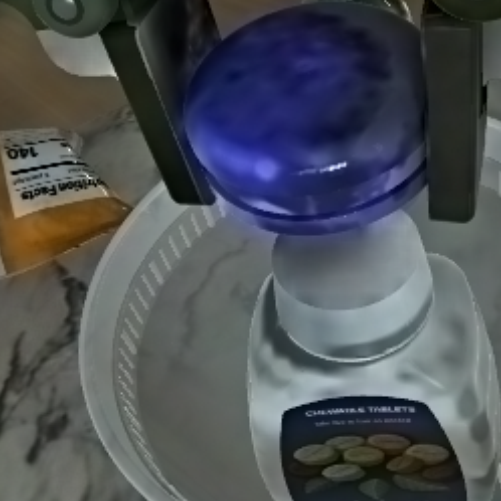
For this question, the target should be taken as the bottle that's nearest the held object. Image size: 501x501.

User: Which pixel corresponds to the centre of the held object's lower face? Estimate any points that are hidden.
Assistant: (324,138)
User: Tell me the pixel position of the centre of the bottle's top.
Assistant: (345,248)
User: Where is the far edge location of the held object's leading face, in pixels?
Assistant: (308,63)
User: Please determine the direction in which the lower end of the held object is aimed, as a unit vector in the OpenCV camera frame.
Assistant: [0.16, 0.44, 0.89]
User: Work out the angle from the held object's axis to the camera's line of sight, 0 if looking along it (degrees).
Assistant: 45°
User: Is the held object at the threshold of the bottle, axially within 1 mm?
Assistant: no
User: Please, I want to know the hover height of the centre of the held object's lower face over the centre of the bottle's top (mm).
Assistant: 33.0 mm
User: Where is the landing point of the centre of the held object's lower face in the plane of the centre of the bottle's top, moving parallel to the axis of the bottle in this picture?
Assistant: (349,265)
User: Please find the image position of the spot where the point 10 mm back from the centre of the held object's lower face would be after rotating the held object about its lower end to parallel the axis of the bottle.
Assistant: (314,90)
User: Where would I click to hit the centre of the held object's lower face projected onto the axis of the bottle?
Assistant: (320,121)
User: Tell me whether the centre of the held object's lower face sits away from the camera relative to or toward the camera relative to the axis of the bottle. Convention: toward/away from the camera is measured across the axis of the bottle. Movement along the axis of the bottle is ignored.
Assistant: toward
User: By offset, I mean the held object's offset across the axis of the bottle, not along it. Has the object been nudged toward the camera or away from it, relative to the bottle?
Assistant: Toward it
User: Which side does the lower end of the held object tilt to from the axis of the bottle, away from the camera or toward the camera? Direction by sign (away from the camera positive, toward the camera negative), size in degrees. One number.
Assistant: 5
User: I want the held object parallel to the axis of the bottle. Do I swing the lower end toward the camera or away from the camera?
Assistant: toward
